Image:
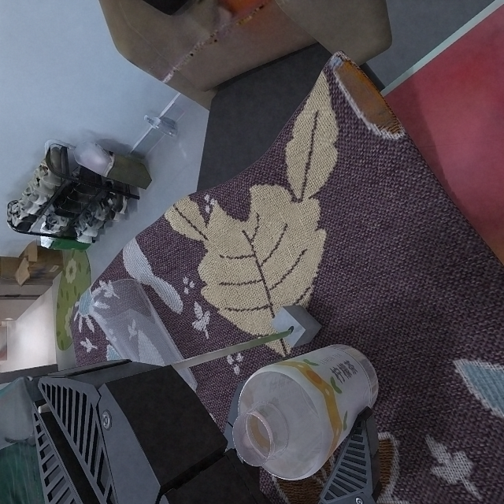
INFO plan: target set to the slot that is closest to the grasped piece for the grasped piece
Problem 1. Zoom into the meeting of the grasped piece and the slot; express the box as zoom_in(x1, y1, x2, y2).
zoom_in(250, 290, 350, 390)
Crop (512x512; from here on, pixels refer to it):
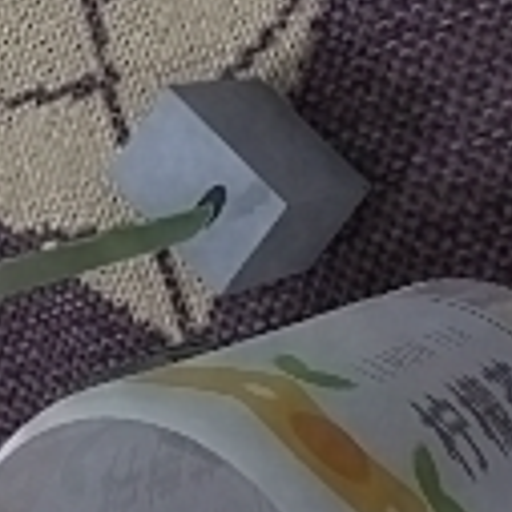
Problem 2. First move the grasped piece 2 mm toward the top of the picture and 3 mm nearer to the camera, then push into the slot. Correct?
No. That move goes the wrong way. Swing the grasped piece's tail end 2° toward the top of the picture, pivoting on its leading end. Shift the grasped piece 2 mm toward the top of the picture and 3 mm further from the camera. Then push it straight in.
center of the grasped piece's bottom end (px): (200, 222)
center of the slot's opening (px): (208, 208)
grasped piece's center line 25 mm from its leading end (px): (128, 244)
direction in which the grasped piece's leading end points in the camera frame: [0.58, 0.08, 0.81]
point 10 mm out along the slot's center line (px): (181, 214)
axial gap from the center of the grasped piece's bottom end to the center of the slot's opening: 9 mm
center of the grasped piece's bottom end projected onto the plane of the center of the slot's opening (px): (225, 216)
